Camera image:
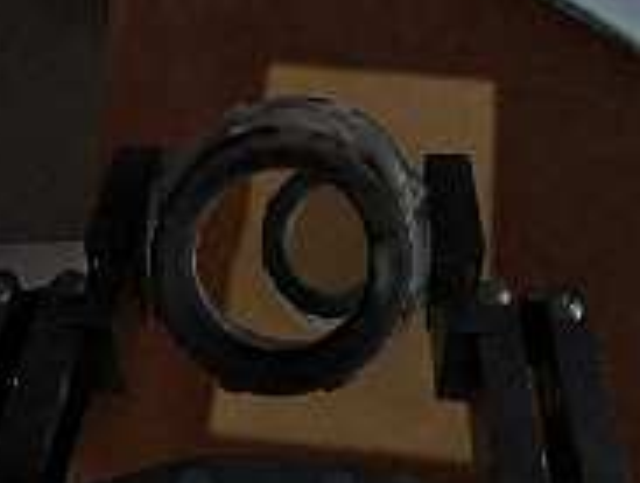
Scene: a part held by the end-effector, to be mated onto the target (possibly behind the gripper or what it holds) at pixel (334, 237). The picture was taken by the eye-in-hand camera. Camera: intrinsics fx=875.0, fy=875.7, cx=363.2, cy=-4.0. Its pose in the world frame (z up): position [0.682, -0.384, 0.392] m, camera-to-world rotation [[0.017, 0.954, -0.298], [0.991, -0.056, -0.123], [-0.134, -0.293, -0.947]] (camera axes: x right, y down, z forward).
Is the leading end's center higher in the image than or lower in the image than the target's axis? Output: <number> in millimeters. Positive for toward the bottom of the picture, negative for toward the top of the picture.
-0.8
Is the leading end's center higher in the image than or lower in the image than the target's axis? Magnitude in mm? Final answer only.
0.8 mm higher
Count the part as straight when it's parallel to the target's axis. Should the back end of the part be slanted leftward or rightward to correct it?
It should be slanted leftward.
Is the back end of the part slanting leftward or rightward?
It slants rightward.
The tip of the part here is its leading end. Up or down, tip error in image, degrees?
Up 8°
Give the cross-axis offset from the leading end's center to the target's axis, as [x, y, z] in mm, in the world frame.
[0.8, 0.0, 0.0]
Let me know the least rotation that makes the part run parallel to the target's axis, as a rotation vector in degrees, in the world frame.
[9, -8, 0]
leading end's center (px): [297, 225]
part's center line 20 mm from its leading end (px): [291, 237]
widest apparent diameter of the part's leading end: 264 px
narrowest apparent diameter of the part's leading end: 255 px
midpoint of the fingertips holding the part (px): [294, 203]
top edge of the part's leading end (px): [299, 96]
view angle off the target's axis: 10°
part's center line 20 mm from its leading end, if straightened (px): [271, 219]
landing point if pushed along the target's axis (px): [334, 233]
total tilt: 12°
